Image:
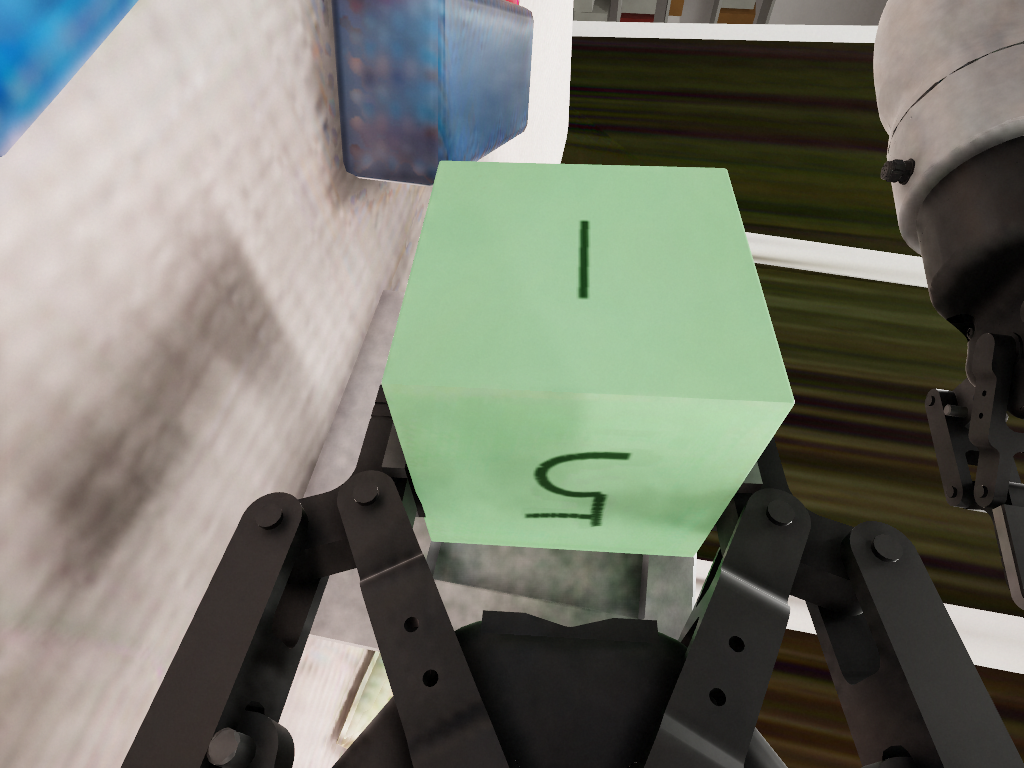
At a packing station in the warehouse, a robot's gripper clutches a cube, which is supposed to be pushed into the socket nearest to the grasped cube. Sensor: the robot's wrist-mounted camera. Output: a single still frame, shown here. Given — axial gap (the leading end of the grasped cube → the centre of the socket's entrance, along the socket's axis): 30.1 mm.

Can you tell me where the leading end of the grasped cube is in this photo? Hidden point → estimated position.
[562, 438]

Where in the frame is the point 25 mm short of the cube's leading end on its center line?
[568, 388]

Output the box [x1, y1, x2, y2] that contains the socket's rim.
[421, 388, 659, 619]

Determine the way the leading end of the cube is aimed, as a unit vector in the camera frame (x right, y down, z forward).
[0.01, 0.61, 0.79]

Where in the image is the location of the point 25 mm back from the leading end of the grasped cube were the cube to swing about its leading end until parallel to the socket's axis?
[564, 398]

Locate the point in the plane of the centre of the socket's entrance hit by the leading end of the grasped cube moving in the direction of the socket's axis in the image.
[560, 475]

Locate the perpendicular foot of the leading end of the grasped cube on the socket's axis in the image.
[547, 456]

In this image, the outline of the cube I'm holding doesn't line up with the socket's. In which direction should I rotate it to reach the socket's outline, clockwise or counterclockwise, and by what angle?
Clockwise, 7°.

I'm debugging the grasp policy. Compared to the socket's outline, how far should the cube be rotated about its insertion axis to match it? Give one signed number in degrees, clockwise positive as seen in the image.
7°

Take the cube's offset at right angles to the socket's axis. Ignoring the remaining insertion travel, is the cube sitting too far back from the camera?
Yes.

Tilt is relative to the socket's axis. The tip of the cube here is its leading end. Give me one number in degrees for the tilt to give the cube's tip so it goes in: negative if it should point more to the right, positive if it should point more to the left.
-2°

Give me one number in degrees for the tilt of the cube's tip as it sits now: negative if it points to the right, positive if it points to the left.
+2°

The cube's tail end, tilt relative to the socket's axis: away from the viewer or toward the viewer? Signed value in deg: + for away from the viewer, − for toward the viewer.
8

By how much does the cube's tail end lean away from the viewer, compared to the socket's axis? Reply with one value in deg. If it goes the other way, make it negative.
8
